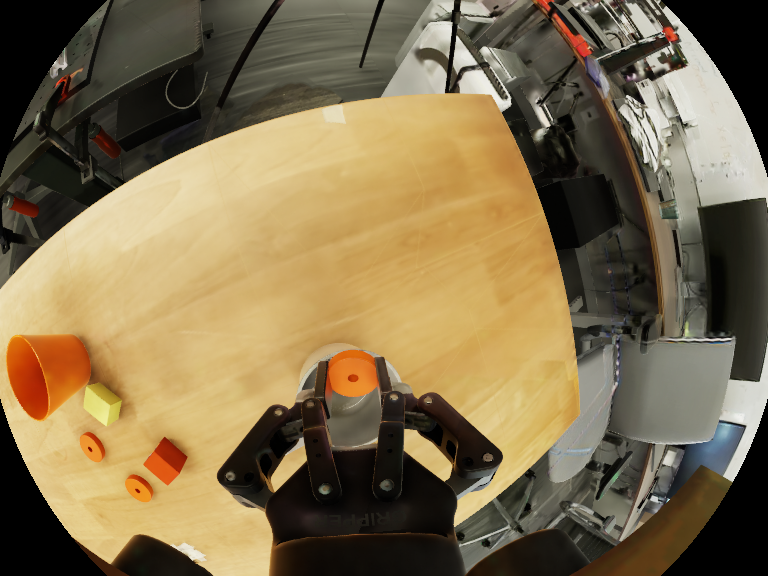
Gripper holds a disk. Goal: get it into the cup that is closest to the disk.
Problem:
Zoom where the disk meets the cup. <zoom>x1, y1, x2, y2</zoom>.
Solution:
<zoom>170, 140, 490, 460</zoom>
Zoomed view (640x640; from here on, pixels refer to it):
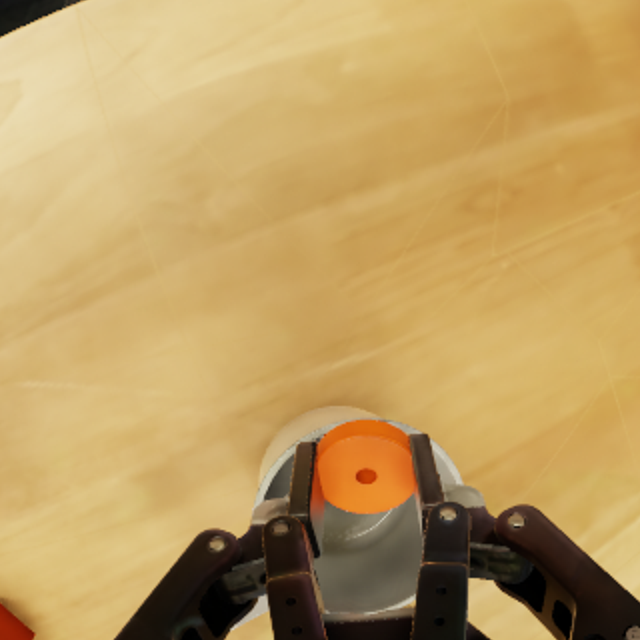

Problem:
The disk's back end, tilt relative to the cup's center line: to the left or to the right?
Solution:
Left

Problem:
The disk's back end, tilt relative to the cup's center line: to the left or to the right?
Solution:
Left

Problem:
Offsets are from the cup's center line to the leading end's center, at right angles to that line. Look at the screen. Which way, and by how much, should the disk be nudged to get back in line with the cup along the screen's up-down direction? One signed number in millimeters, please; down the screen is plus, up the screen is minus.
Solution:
+30 mm

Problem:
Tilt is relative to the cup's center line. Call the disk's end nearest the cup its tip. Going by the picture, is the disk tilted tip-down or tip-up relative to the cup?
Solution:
tip-up

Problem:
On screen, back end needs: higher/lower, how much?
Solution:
Higher, 23°

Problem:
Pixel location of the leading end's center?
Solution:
[366, 459]

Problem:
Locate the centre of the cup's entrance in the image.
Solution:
[364, 526]

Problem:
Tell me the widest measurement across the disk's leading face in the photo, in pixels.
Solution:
103 px

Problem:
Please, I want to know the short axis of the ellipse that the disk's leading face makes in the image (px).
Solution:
78 px

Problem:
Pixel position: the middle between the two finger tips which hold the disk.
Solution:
[365, 456]

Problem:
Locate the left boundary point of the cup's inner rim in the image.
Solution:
[259, 534]

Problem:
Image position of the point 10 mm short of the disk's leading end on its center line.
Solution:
[366, 477]

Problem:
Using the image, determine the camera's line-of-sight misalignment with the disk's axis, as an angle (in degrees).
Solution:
40°

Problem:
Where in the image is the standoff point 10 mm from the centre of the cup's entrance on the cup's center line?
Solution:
[370, 536]

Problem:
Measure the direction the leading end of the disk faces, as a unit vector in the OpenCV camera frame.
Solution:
[-0.11, -0.39, 0.92]

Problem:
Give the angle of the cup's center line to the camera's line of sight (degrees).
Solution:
27°

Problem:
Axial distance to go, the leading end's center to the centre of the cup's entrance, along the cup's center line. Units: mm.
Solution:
9 mm

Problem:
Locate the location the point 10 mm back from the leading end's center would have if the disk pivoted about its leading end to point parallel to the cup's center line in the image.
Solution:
[373, 467]

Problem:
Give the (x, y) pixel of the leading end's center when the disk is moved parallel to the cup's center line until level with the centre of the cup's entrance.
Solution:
[360, 453]
